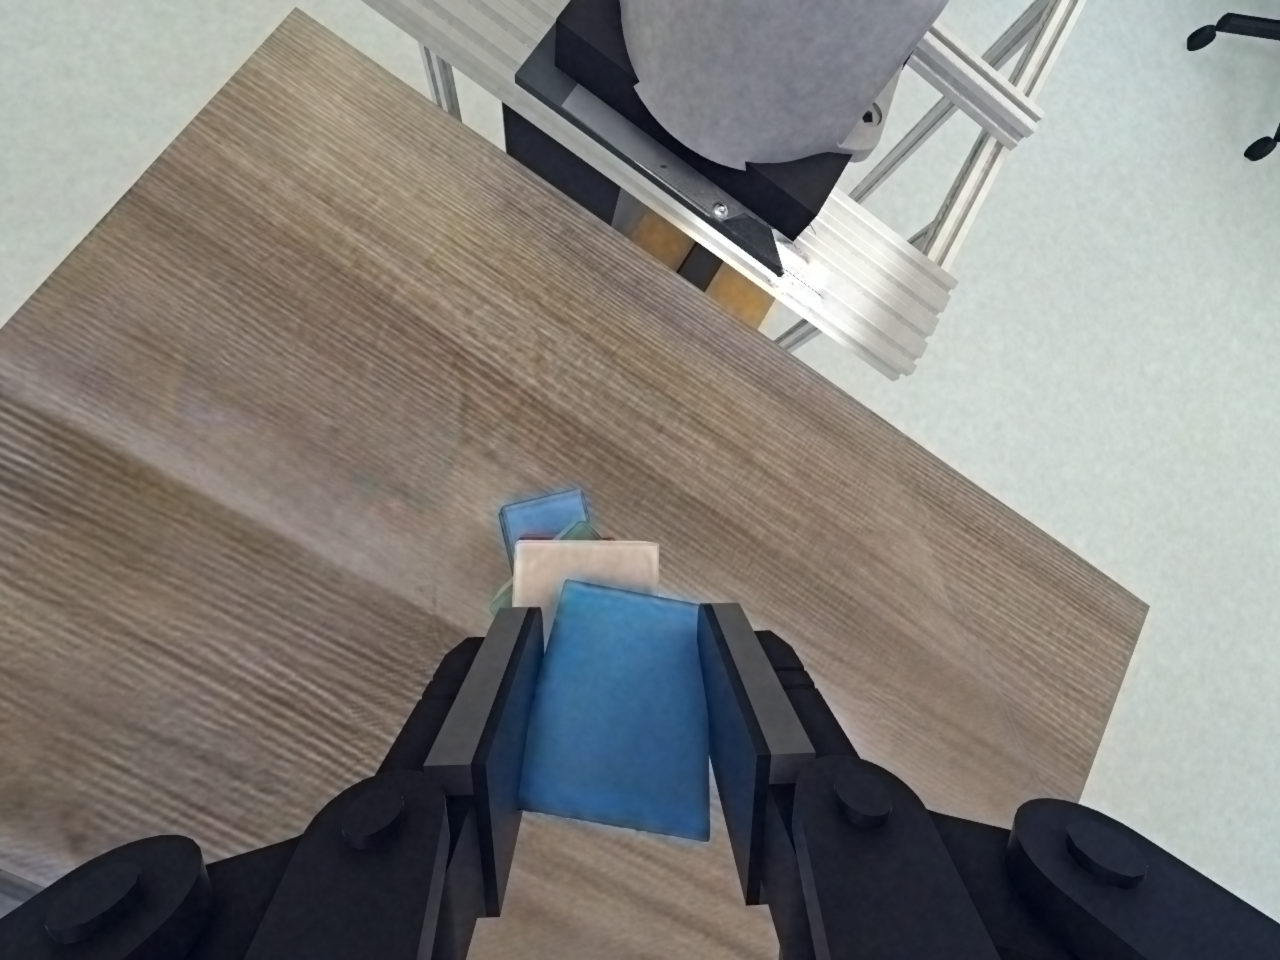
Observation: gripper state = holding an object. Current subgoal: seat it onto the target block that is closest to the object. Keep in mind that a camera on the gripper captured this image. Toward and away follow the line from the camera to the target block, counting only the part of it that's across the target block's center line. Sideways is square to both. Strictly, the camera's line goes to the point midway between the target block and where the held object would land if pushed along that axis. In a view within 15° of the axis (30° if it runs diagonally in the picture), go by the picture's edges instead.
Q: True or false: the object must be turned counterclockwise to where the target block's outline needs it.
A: True
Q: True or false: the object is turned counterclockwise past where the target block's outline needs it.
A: False
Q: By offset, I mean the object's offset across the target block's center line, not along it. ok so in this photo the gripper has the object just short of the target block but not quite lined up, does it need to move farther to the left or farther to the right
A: farther to the left
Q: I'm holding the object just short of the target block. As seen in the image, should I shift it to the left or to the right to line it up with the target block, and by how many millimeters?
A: To the left, 1 mm
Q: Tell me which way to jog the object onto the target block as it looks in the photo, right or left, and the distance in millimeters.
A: Left, 1 millimeter
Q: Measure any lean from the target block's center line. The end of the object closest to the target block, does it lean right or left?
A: It leans right.
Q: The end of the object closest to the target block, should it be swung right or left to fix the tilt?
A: It should be swung left.
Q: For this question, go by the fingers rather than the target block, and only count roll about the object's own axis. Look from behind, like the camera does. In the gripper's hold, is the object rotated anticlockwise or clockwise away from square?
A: It's rotated clockwise by 12 degrees.
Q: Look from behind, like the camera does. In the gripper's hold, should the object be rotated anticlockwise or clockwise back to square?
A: It should be rotated anticlockwise by 12 degrees.
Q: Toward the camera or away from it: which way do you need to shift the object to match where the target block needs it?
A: Toward
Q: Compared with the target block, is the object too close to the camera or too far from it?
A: Too far
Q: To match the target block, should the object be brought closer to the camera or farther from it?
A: Closer
